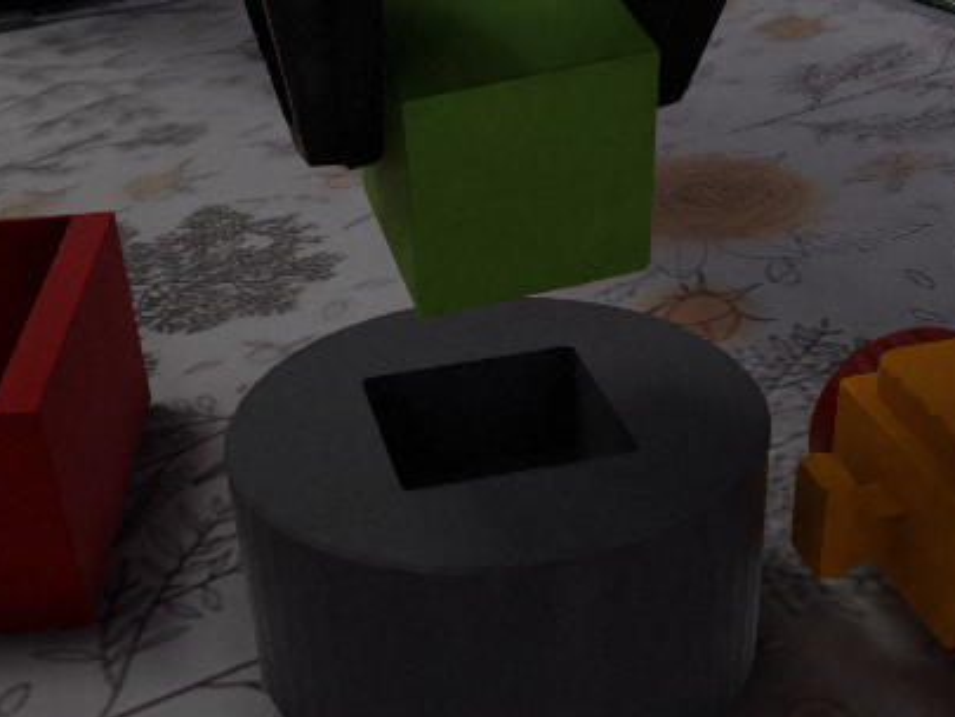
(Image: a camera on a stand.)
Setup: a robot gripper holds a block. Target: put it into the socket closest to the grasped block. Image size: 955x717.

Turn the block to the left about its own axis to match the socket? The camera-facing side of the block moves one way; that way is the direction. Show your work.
Across its bottom, its midline runs from x=390, y=255 to x=611, y=207
Matched to the socket, that would run from x=389, y=253 to x=613, y=210
So it's rolled about 2° to the right
Answer: Yes
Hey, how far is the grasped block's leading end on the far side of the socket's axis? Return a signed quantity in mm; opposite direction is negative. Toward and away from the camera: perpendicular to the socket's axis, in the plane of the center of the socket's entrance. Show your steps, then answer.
Bottom at x=502, y=231, socket at x=493, y=412
Gap along the axis ≈ 23.5 mm
Pushed straight in, it lands at x=510, y=420
Its miss has a component of 8.6 px nearer to the camera
Scale that way ≈ 4.23 px/mm
Offset = 8.6 / 4.23 = 2.0 mm
Answer: -2.0
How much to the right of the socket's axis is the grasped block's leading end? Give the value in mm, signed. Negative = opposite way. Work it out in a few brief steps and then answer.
Bottom at x=502, y=231, socket at x=493, y=412
Gap along the axis ≈ 23.5 mm
Pushed straight in, it lands at x=510, y=420
Its miss has a component of 16.2 px to the right
Scale that way ≈ 8.5 px/mm
Offset = 16.2 / 8.5 = 1.9 mm
Answer: 1.9
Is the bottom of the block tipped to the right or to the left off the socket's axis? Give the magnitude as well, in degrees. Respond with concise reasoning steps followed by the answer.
Bottom at x=502, y=231
20 mm back along its center line: x=495, y=60
If it were straight, that would be at x=494, y=43
The difference has a component of 0.4 px to the right
At about 10.07 px/mm, that's 0.4 / 10.07 = 0.0 mm
Its top leans asin(0.0 / 20) = 0° that way
Answer: 0°
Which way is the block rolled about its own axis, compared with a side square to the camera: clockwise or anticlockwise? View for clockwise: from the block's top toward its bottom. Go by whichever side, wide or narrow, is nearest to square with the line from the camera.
Anticlockwise
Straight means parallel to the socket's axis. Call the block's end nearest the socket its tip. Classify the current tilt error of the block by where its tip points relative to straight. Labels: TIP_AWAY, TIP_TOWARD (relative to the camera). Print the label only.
TIP_AWAY
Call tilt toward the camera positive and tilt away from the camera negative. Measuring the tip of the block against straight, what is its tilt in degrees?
-12°
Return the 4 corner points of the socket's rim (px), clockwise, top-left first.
x=360, y=378, x=571, y=344, x=641, y=450, x=402, y=491
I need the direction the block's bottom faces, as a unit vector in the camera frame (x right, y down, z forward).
[0.07, 0.68, 0.73]
